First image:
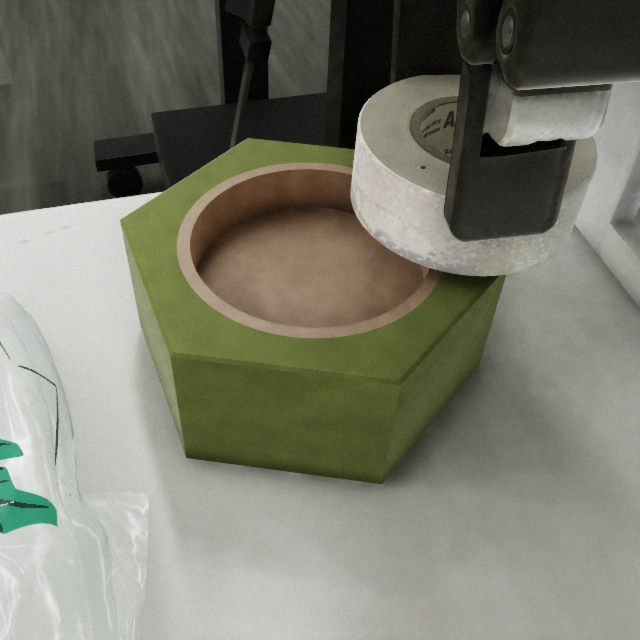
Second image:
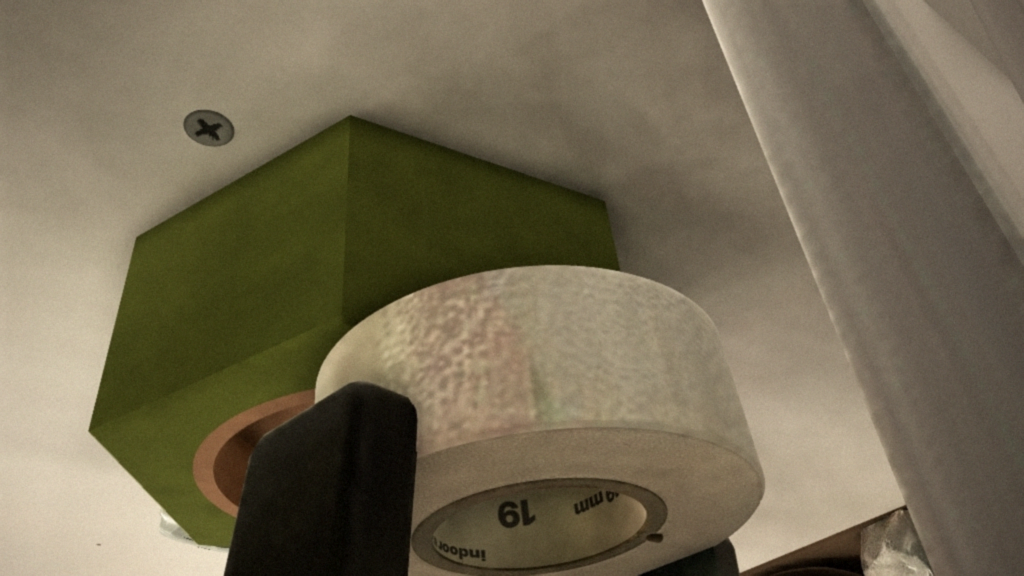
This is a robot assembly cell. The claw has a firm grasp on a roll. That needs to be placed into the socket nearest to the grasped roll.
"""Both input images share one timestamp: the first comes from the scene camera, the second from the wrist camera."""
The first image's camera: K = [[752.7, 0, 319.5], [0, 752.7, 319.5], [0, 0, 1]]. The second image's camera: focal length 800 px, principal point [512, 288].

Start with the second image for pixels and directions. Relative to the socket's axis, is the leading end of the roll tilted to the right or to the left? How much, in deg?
Left, 1°
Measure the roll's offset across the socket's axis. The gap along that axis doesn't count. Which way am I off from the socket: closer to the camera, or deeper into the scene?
Closer to the camera.
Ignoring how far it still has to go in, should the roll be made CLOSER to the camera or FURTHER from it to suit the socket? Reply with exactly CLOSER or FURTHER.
FURTHER
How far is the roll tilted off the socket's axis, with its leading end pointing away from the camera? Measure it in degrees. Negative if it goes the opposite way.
1
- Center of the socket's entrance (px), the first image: [311, 239]
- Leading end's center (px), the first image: [460, 201]
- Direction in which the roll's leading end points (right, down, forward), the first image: [-0.06, 0.69, 0.72]
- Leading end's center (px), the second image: [521, 390]
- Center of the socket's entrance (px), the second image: [392, 476]
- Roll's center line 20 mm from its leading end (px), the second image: [540, 533]
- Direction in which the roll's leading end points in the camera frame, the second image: [-0.11, -0.79, 0.60]
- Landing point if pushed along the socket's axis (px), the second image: [519, 368]
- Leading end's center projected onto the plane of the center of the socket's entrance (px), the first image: [458, 213]
